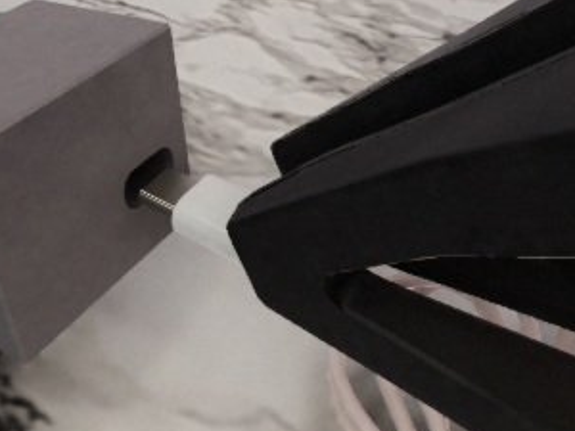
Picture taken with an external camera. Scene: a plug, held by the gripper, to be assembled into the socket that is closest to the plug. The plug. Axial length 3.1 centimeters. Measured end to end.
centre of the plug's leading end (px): (154, 184)
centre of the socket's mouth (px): (149, 178)
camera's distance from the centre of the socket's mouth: 10.4 cm
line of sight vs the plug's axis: 60.1 deg
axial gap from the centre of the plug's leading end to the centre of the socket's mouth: 0.9 mm
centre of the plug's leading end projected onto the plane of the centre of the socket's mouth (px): (149, 182)
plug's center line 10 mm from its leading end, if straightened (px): (207, 203)
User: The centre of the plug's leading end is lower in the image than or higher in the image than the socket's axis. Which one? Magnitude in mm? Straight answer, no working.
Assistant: 0.7 mm lower
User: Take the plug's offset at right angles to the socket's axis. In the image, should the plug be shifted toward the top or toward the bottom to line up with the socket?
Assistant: Toward the top
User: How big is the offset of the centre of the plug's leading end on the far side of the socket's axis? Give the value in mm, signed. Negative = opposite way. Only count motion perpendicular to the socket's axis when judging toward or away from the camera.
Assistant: 0.4
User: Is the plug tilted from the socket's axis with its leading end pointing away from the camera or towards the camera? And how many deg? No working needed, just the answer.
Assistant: 5.3 deg towards
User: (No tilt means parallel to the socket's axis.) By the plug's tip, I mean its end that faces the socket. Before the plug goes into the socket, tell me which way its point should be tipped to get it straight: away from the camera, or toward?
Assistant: Away
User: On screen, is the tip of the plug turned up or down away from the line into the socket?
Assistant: up
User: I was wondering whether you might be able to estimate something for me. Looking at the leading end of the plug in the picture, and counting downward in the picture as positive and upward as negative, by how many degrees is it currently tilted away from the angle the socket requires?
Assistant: -4.1°
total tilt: 6.7 deg
